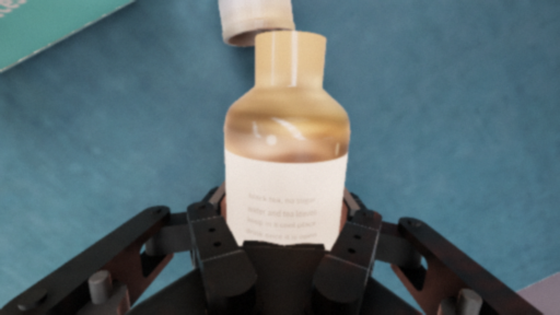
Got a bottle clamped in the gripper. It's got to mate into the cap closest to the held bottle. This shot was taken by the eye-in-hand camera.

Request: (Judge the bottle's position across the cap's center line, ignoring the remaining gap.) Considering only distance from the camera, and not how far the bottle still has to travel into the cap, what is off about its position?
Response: It is too close to the camera
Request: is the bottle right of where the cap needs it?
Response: yes
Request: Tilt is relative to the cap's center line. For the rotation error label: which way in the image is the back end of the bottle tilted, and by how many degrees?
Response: Left, 9°
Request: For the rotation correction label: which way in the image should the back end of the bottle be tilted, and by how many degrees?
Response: Right, 9°
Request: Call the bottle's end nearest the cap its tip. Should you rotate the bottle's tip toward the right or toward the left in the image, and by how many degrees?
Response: Toward the left, 9°
